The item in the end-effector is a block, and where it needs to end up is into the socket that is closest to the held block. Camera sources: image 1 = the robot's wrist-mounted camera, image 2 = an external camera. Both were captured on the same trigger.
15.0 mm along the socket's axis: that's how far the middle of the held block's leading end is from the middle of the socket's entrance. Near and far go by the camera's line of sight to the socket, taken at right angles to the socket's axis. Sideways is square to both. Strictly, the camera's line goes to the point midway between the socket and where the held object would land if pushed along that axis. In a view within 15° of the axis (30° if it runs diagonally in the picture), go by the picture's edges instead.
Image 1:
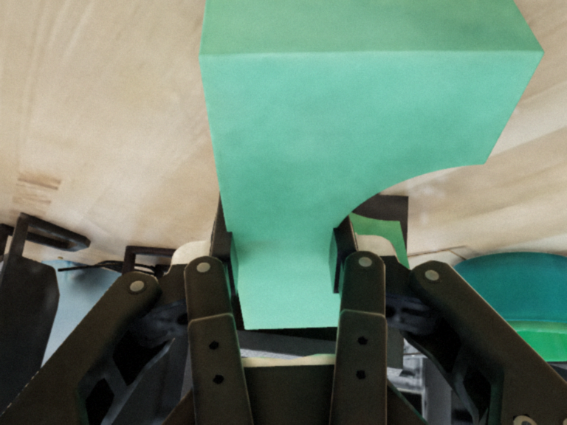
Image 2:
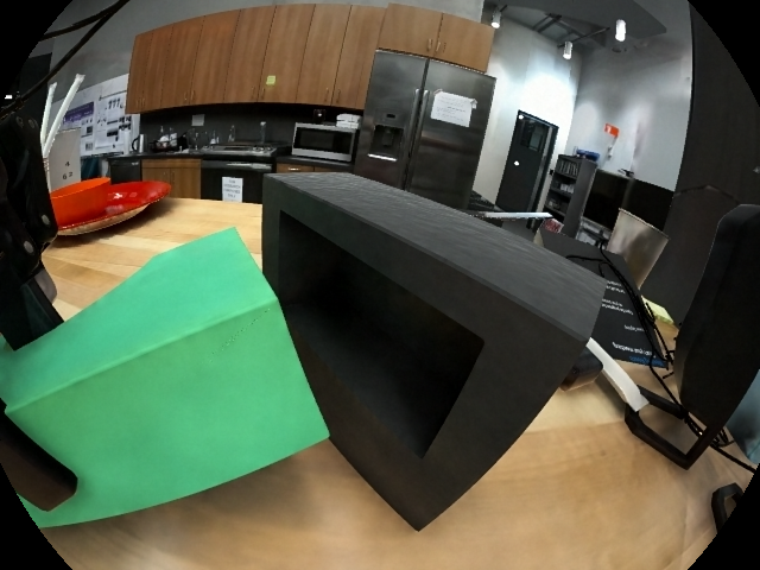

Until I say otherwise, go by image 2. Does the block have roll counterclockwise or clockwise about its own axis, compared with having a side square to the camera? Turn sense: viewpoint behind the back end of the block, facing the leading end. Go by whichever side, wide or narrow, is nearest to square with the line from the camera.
Clockwise
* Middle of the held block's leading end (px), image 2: (265, 304)
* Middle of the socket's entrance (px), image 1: (293, 296)

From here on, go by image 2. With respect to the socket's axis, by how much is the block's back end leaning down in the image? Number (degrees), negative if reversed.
4.8

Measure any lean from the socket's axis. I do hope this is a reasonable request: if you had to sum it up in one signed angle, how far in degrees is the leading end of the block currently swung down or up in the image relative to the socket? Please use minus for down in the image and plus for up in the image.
+4.8°

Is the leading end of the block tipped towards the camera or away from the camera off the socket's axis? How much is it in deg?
14.6° towards

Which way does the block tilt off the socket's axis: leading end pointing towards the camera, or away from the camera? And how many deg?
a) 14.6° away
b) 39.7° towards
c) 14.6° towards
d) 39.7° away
c
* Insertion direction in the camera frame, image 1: [0.17, 0.41, 0.90]
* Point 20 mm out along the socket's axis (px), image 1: (287, 287)
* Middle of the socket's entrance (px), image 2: (337, 319)
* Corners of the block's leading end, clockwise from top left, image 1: (245, 262), (385, 259), (398, 325), (244, 330)
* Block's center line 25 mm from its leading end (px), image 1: (322, 268)

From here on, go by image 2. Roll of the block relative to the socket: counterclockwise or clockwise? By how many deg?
10.8° counterclockwise

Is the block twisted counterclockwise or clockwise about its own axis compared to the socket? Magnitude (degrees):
10.8° counterclockwise
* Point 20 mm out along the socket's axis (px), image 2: (272, 342)

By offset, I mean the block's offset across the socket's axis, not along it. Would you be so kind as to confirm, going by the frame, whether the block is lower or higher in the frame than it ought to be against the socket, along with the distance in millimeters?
Higher, 9.9 mm

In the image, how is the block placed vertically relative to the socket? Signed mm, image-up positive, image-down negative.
+9.9 mm
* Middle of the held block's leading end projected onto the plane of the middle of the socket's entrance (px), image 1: (321, 299)
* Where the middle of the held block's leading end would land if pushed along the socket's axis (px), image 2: (309, 293)
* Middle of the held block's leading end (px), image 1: (318, 292)

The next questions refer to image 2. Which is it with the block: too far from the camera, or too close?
Too far from the camera, 11.8 mm.
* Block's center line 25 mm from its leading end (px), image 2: (188, 335)

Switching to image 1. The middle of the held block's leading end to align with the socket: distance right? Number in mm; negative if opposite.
-12.8

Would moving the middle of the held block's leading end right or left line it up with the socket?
Left
